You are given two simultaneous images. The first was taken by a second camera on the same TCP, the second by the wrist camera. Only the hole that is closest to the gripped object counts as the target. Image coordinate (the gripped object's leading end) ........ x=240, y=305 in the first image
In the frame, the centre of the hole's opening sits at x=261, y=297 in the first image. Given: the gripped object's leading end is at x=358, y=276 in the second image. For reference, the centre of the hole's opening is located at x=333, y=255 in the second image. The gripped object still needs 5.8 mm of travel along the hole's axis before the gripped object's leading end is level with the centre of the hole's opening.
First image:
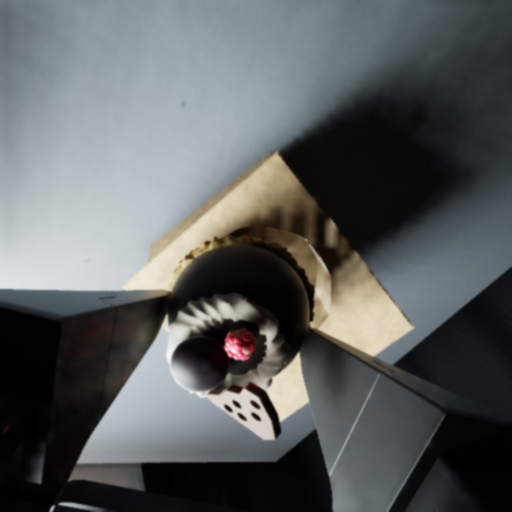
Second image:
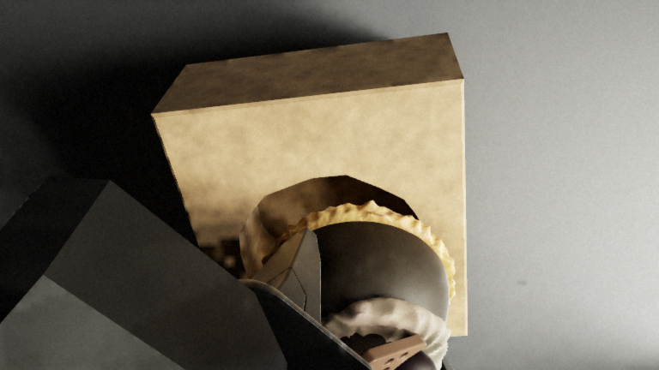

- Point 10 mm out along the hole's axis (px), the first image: x=262, y=306
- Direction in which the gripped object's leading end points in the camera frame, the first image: [0.00, -0.29, 0.96]
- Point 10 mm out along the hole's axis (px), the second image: x=332, y=276
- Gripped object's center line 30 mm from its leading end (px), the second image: x=360, y=346
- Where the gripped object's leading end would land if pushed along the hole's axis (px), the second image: x=358, y=265
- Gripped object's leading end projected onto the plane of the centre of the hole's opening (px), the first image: x=241, y=300

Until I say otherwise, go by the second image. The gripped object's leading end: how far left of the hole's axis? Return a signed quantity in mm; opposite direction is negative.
-8.7

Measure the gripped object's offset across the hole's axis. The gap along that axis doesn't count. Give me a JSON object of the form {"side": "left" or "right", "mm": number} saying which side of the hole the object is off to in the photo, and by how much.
{"side": "right", "mm": 8.7}

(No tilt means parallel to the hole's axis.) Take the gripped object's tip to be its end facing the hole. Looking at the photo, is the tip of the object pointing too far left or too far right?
It's pointing too far left.

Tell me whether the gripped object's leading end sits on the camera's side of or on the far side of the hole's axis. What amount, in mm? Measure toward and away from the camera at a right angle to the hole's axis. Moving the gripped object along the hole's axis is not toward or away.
Far side, 3.7 mm

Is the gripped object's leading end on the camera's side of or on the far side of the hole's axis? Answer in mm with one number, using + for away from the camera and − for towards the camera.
3.7

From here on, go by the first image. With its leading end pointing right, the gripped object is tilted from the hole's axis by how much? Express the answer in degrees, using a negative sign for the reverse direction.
1

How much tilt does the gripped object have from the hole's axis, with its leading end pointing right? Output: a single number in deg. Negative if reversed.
1

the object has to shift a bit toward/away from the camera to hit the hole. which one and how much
toward, 1.1 mm

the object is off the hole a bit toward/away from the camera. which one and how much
away, 1.1 mm
